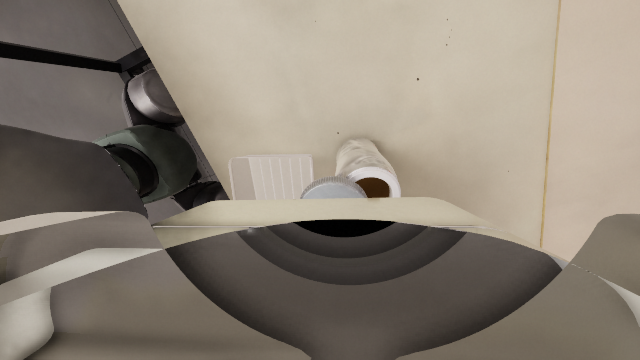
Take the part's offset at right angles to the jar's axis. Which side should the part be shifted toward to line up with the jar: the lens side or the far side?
the lens side

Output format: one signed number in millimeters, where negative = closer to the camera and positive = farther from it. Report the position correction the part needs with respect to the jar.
-2.5

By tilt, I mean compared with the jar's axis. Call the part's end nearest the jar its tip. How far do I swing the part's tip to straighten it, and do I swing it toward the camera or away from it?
2.9°, away from the camera

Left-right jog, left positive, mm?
-26.2 mm

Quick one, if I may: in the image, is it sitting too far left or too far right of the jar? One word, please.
left
